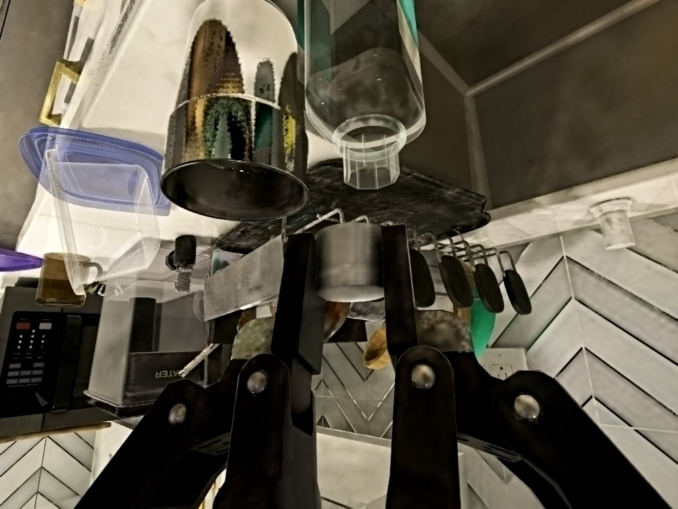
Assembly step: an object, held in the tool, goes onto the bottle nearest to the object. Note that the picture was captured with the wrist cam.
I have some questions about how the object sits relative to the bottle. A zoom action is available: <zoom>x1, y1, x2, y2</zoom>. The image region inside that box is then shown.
<zoom>230, 120, 460, 350</zoom>
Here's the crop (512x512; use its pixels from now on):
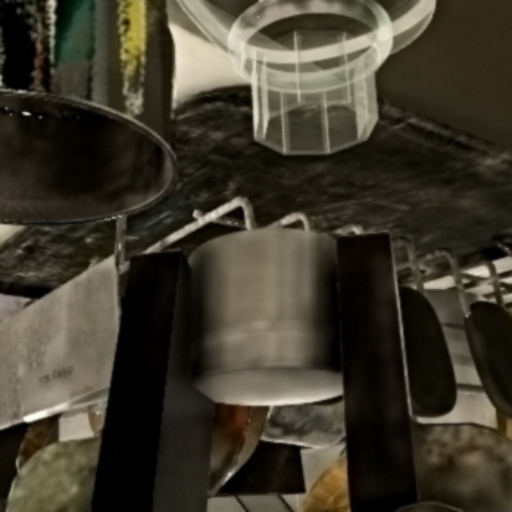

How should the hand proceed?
Tilt the object's tail end 5 deg farther from the camera, pivoting on its leading end. Shift the object 8 mm right and 4 mm closer to the camera. Then push it straight on.
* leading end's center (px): (268, 260)
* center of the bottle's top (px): (314, 130)
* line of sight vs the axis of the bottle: 63 deg
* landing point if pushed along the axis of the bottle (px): (263, 146)
